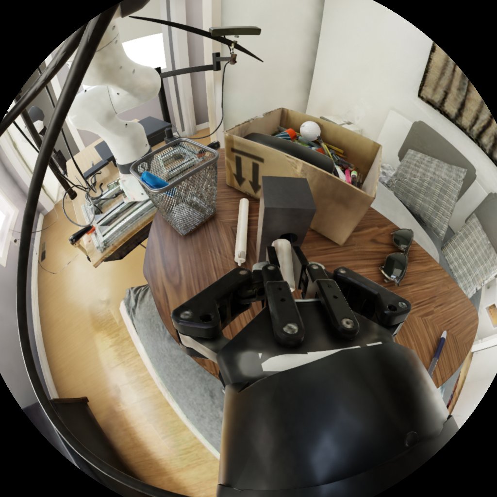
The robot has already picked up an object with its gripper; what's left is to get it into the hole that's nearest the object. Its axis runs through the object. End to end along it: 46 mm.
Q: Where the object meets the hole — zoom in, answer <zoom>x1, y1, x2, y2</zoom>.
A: <zoom>240, 200, 340, 300</zoom>
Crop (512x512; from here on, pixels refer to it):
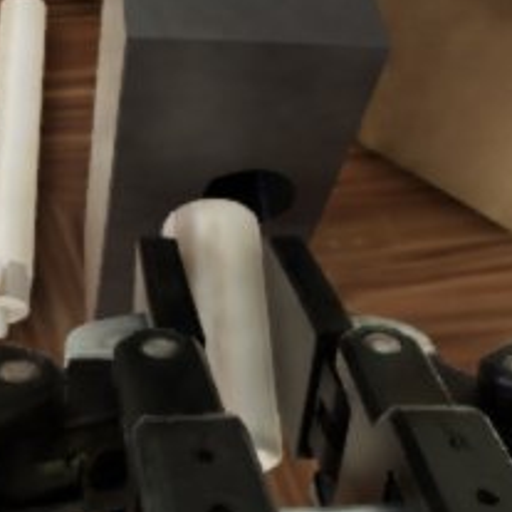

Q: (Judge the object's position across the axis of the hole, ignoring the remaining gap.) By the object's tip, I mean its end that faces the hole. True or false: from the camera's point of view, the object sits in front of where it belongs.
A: True

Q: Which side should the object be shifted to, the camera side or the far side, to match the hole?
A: The far side, 5.2 mm.
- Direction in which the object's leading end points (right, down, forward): [0.00, -0.86, 0.51]
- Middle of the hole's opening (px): (247, 197)
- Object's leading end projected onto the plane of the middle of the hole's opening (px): (204, 187)
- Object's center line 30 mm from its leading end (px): (221, 374)
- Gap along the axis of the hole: 7.6 mm
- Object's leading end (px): (208, 221)
